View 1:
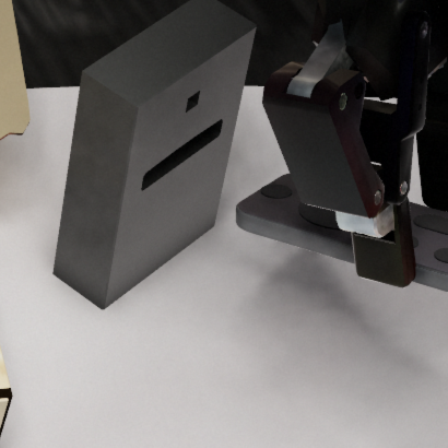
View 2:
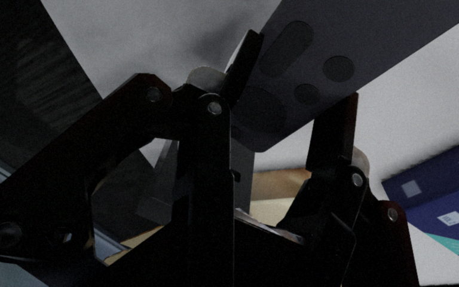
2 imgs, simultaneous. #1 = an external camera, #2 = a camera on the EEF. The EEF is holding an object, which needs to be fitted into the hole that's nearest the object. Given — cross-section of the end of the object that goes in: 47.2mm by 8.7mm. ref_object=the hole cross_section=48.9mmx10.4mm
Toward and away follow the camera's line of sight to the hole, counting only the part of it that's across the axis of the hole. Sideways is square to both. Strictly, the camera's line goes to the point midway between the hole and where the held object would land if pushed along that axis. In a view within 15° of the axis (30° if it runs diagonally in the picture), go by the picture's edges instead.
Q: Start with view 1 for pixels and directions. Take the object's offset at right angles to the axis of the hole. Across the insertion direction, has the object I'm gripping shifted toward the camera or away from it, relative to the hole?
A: It has shifted away from the camera.

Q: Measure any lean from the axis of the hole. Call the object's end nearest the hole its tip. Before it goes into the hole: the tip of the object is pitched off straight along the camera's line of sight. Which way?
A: Away from the lens

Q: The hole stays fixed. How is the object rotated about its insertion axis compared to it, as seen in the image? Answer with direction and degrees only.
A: clockwise 11 degrees

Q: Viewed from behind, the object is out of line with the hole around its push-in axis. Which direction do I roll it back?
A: Counterclockwise

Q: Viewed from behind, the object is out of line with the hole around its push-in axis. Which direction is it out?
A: Clockwise

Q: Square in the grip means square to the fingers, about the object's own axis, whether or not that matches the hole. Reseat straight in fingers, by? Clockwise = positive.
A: -11°

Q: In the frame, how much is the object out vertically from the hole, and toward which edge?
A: 3 mm, toward the top edge

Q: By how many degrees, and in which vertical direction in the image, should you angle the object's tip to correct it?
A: 15° up

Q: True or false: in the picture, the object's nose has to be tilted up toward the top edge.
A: True

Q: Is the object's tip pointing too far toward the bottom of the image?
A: Yes
